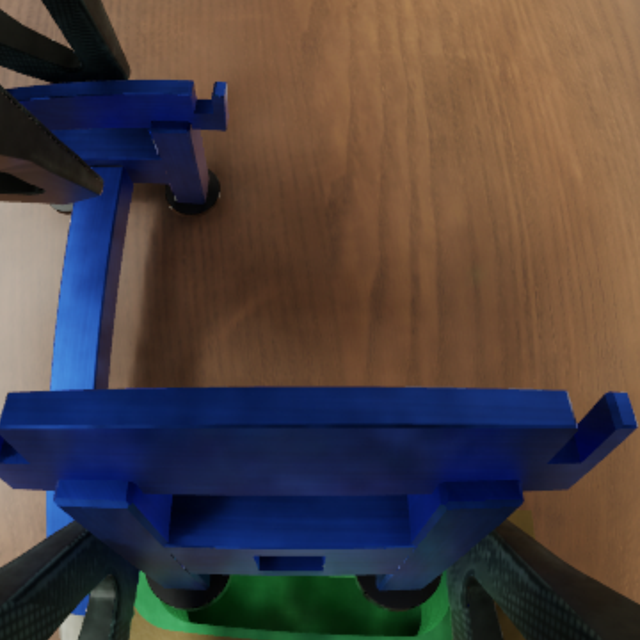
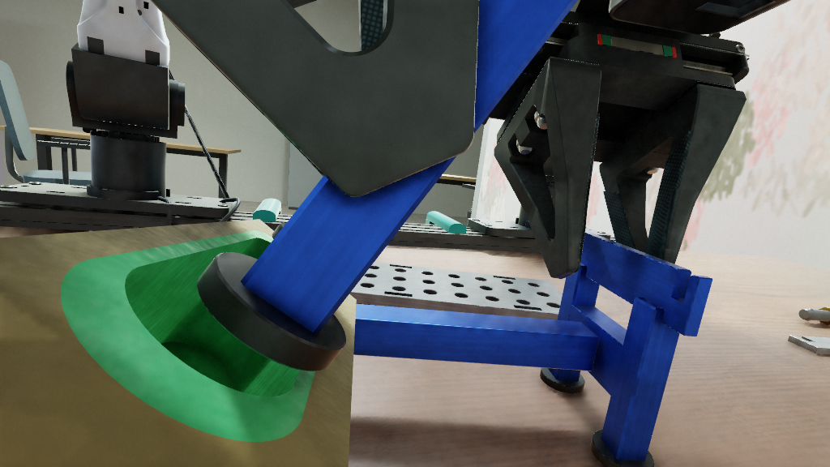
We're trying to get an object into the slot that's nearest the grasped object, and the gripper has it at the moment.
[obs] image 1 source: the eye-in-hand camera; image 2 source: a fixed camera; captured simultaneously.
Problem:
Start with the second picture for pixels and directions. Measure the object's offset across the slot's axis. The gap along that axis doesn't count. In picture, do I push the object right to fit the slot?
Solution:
No
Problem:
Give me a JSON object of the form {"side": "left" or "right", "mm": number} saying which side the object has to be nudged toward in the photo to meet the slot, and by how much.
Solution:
{"side": "left", "mm": 2.6}
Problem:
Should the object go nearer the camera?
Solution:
Yes
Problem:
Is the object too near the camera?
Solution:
No
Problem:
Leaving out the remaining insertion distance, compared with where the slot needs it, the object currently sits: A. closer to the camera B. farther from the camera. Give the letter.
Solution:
B
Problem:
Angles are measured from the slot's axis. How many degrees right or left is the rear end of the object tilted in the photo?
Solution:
4° left.
